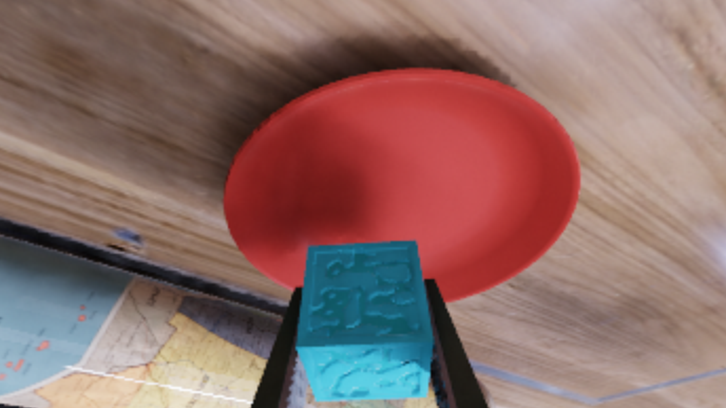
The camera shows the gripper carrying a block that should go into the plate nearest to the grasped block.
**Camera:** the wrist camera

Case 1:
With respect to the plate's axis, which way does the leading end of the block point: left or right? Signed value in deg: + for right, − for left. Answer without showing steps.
-1
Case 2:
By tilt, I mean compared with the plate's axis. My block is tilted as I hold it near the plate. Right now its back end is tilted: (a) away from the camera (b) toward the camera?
b
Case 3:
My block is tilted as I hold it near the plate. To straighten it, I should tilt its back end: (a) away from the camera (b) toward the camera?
a
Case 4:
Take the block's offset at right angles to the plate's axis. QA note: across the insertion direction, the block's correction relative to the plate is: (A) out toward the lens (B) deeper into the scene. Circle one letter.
A
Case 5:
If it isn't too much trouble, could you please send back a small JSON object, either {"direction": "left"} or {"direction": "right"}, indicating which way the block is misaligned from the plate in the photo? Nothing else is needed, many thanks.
{"direction": "left"}
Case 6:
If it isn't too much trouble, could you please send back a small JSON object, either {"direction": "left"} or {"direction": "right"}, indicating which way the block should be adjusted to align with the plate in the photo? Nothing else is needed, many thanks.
{"direction": "right"}
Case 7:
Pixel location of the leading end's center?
[365, 276]
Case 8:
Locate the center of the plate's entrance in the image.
[396, 231]
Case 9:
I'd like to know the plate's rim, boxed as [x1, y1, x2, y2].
[228, 78, 575, 308]
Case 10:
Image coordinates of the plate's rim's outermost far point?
[397, 308]
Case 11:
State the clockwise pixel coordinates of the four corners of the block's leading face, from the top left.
[307, 246], [416, 239], [413, 302], [322, 307]
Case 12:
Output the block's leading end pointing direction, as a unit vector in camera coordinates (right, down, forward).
[0.00, -0.68, 0.73]
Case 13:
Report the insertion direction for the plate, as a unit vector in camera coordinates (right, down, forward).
[0.00, -0.75, 0.66]
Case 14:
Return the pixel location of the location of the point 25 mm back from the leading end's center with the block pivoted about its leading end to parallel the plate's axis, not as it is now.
[366, 323]
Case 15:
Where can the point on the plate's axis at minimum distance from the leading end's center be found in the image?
[399, 261]
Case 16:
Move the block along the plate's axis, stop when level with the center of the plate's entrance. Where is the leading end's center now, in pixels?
[364, 247]
